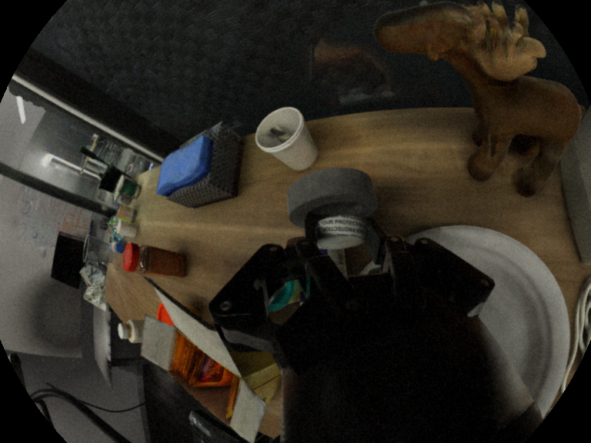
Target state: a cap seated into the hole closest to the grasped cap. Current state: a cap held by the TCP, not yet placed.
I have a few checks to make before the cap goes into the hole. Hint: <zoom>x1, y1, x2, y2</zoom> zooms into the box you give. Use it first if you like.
<zoom>290, 180, 400, 290</zoom>
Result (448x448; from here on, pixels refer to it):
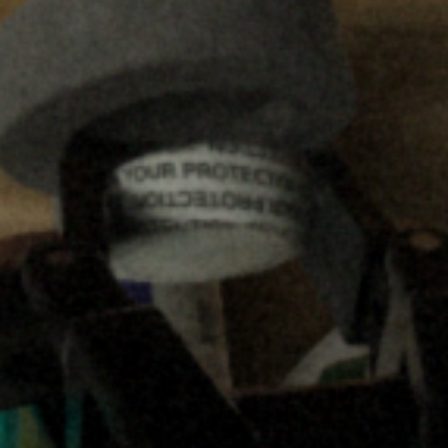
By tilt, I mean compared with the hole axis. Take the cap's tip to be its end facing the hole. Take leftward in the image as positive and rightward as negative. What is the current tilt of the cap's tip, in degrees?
-3°
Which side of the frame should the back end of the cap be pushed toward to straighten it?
Right
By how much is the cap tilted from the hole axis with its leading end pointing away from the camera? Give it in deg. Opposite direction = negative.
+3
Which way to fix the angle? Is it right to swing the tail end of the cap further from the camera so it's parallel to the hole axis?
Yes
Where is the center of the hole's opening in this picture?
(178, 140)
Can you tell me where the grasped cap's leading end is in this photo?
(197, 180)
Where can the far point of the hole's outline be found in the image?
(185, 177)
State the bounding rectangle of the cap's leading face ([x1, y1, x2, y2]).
[97, 138, 296, 215]
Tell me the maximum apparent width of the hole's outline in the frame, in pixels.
232
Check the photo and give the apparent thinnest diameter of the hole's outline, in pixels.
84
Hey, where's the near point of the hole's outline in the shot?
(169, 94)
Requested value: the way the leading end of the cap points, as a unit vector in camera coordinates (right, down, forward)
[-0.04, -0.92, 0.39]
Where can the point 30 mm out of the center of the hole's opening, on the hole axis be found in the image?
(202, 289)
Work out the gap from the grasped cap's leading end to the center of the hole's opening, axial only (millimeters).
8.8
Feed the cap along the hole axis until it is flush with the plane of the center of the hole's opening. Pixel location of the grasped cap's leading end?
(190, 138)
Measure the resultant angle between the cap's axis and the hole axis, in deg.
4
